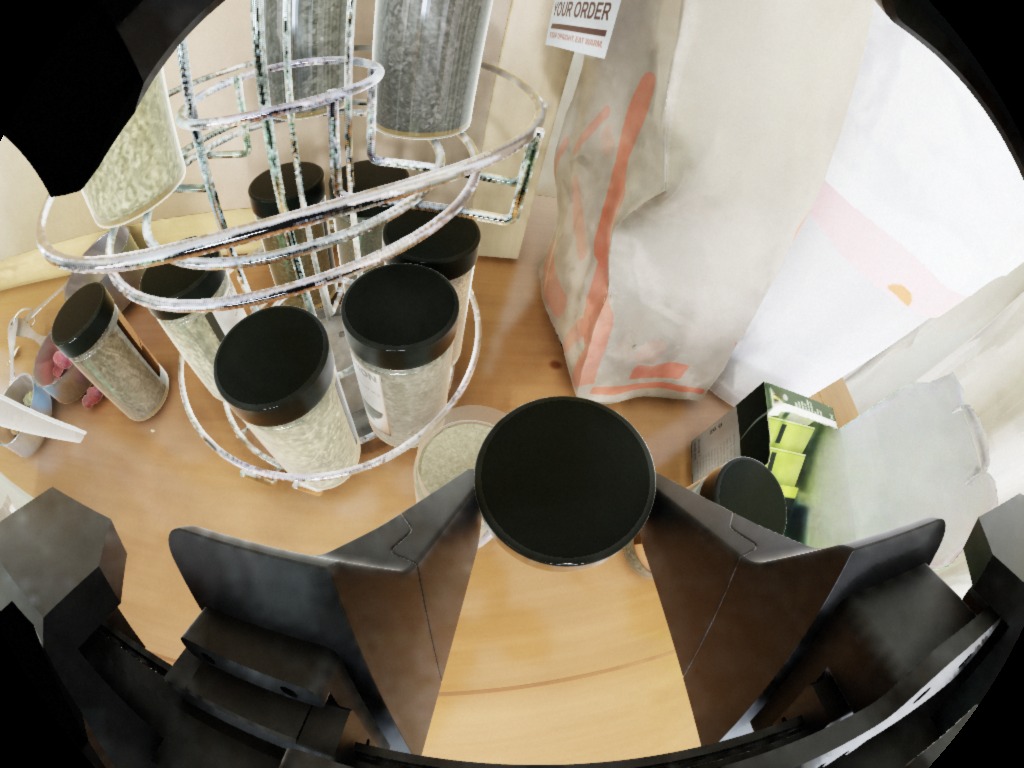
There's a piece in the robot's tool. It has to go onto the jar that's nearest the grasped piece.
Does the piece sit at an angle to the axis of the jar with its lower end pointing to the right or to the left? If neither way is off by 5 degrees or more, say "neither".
Right
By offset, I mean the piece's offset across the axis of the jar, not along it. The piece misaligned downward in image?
Yes
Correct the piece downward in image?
No
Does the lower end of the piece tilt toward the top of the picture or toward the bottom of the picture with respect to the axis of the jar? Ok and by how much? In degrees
3 degrees down
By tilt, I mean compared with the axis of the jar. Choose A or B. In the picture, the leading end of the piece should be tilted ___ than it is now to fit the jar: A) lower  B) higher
B
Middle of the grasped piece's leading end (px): (562, 489)
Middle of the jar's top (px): (473, 470)
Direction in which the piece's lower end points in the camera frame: [0.02, 0.56, 0.83]
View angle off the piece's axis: 20 degrees
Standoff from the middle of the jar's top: 38.4 mm
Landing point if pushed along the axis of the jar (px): (528, 519)
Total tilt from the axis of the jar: 13 degrees
